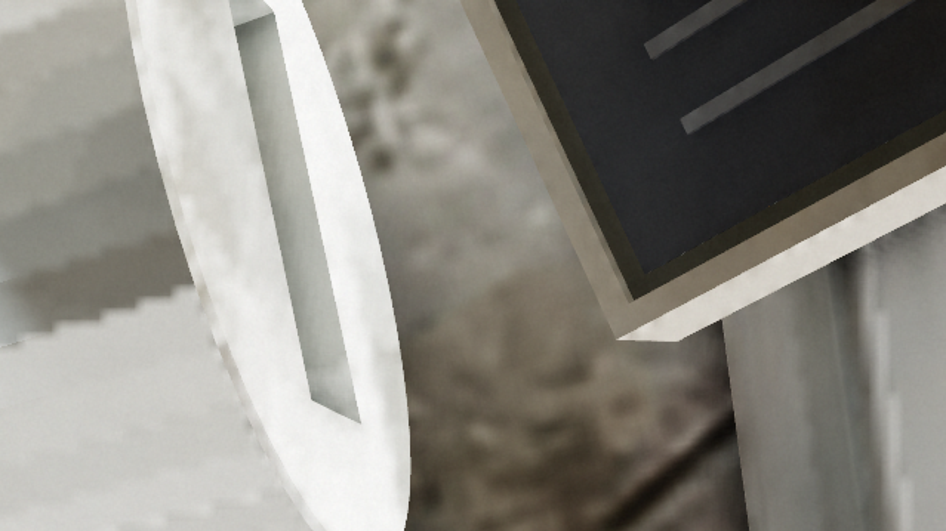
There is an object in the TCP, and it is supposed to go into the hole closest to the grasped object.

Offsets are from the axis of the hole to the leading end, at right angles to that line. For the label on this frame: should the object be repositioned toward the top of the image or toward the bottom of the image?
Top
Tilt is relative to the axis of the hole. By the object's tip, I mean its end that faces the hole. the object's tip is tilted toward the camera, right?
no
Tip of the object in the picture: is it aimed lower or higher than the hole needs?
lower
